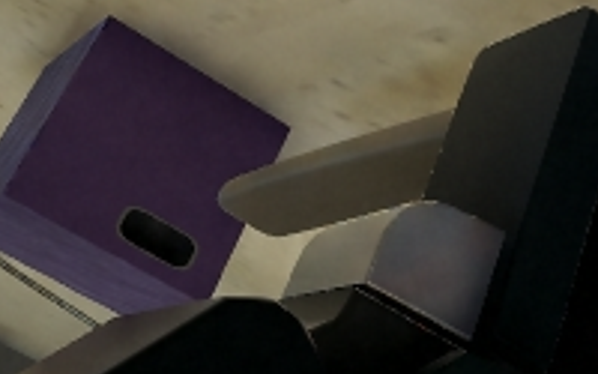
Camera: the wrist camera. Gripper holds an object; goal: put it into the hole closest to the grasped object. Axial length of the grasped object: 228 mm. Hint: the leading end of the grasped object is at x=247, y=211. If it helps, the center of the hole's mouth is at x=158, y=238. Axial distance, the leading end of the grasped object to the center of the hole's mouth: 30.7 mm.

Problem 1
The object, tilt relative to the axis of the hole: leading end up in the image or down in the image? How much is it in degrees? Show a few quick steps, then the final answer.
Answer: Leading end at x=247, y=211
50 mm back along its center line: x=388, y=168
If it were straight, that would be at x=389, y=169
The difference has a component of 1.5 px up in the image
At about 7.05 px/mm, that's 1.5 / 7.05 = 0.2 mm
Its rear end leans asin(0.2 / 50) = 0° that way
Answer: 0°

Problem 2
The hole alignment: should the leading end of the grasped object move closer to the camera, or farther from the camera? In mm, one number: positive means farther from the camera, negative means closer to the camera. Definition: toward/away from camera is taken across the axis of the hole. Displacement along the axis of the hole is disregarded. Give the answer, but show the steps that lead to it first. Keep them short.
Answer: Leading end at x=247, y=211, hole at x=158, y=238
Gap along the axis ≈ 30.7 mm
Pushed straight in, it lands at x=183, y=229
Its miss has a component of 27.2 px farther from the camera
Scale that way ≈ 4.93 px/mm
Offset = 27.2 / 4.93 = 5.5 mm
Answer: -5.5

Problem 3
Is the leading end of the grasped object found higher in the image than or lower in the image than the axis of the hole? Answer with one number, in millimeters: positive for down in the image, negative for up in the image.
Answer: -0.2

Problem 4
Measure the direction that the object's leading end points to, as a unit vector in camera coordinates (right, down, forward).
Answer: [-0.54, 0.32, 0.78]

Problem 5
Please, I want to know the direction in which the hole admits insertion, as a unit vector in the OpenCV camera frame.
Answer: [-0.54, 0.31, 0.78]
